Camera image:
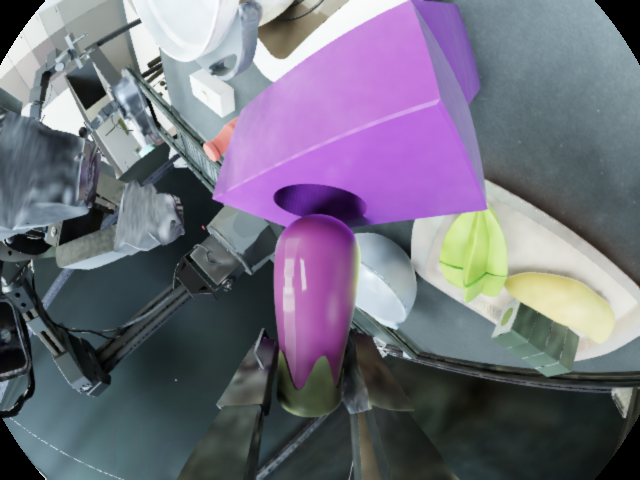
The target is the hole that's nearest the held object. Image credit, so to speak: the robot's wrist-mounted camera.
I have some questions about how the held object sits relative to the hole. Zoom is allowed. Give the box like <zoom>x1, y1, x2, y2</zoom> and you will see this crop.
<zoom>180, 160, 500, 480</zoom>
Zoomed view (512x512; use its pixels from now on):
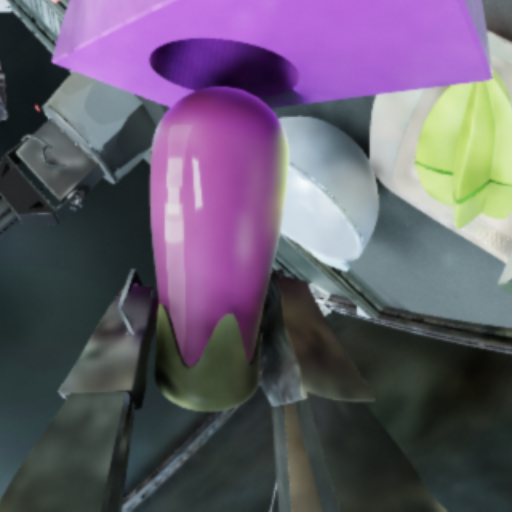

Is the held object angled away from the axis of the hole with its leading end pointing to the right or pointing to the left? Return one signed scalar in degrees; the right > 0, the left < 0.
-4

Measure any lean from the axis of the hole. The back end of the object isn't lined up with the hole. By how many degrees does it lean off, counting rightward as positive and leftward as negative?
+4°

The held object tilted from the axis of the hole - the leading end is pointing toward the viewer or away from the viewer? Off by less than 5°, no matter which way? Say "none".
none

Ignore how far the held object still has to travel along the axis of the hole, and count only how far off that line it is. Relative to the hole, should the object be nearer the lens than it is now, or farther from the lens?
Nearer
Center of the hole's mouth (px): [224, 72]
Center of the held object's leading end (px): [223, 90]
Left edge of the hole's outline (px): [149, 63]
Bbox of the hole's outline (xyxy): [149, 38, 299, 97]
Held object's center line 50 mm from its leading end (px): [211, 306]
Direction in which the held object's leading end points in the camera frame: [0.06, -0.97, 0.24]
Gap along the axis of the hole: 2.8 mm
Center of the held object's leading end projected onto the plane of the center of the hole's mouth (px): [225, 79]
